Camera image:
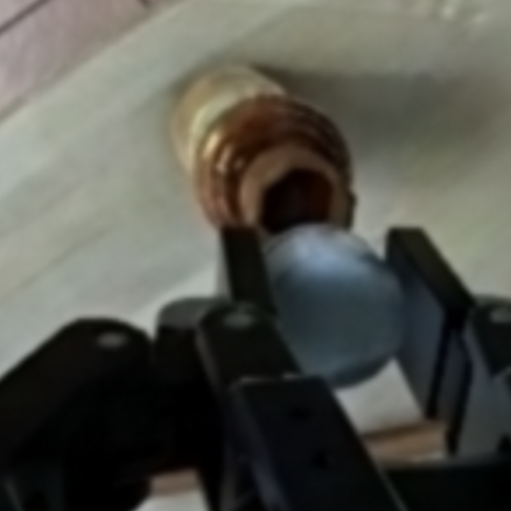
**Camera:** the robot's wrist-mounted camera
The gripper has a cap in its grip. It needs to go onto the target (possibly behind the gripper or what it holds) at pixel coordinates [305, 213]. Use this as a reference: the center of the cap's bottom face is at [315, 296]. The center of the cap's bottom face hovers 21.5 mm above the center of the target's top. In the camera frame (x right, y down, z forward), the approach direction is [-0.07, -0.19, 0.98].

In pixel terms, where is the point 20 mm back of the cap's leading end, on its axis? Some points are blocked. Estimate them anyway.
[335, 321]
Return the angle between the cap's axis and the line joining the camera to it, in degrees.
17°
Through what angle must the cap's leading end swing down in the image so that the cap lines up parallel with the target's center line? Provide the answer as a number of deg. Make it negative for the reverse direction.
-6
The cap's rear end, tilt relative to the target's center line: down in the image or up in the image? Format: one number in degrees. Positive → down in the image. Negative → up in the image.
-6
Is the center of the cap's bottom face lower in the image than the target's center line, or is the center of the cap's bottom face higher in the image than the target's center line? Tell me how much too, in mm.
Lower, 12 mm
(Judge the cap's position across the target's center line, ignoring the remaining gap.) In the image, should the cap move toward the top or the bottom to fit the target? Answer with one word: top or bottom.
top
